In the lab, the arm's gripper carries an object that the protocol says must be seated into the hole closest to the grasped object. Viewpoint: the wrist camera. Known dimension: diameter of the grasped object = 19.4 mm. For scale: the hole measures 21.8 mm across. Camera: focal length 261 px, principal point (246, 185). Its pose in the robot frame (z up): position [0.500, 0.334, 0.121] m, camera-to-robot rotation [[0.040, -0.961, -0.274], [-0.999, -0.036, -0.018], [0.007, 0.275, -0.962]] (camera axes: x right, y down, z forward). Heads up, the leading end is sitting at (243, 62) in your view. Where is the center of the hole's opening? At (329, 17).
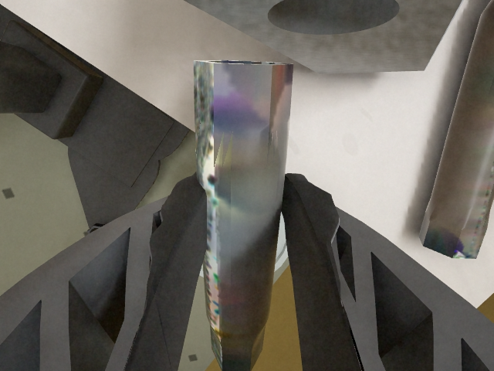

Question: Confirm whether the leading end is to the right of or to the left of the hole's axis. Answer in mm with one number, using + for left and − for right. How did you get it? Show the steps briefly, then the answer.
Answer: Leading end at (243, 62), hole at (329, 17)
Gap along the axis ≈ 7.9 mm
Pushed straight in, it lands at (245, 12)
Its miss has a component of 84.5 px left
Scale that way ≈ 5.78 px/mm
Offset = 84.5 / 5.78 = 14.6 mm
So: 14.6
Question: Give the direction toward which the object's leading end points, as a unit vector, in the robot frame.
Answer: [0.98, 0.01, 0.20]
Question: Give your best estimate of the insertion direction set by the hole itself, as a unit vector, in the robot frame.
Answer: [1.00, 0.00, 0.00]
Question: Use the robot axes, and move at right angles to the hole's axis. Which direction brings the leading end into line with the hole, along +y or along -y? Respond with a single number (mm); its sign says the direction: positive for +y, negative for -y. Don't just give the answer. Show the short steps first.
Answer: Move right ≈ 14.6 mm, along [0.00, -0.99, 0.13]
Move to the far side ≈ 2.3 mm, along [0.00, -0.13, -0.99]
y: 14.6 × -0.99 + 2.3 × -0.13 = -14.8 mm
So: -14.8
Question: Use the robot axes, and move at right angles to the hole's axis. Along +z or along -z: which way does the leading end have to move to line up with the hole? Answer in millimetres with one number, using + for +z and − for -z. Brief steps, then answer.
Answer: Move right ≈ 14.6 mm, along [0.00, -0.99, 0.13]
Move to the far side ≈ 2.3 mm, along [0.00, -0.13, -0.99]
z: 14.6 × 0.13 + 2.3 × -0.99 = -0.4 mm
So: -0.4
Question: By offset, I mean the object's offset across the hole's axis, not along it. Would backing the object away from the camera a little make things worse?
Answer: No
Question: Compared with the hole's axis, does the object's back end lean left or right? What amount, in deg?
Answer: 1 degree left
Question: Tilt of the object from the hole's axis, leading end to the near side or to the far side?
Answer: Near side
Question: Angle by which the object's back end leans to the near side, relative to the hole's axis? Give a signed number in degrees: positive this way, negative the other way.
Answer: -12
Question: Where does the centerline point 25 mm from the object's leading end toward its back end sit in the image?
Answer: (241, 184)
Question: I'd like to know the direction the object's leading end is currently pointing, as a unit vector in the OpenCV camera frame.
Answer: [0.03, -0.89, -0.46]
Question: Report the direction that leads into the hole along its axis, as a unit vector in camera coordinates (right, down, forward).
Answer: [0.04, -0.96, -0.27]
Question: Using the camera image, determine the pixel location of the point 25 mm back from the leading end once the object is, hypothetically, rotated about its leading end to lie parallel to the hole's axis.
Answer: (239, 193)
